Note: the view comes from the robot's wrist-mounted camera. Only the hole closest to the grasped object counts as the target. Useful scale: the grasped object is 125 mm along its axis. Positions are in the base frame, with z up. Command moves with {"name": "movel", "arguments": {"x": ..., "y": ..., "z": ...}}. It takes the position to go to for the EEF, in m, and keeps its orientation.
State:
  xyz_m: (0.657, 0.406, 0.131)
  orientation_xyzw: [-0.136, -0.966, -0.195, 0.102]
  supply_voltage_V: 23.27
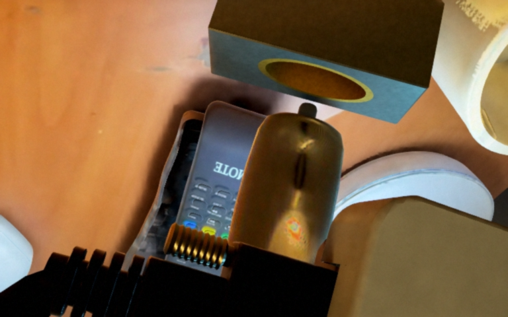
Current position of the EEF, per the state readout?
(0.657, 0.406, 0.131)
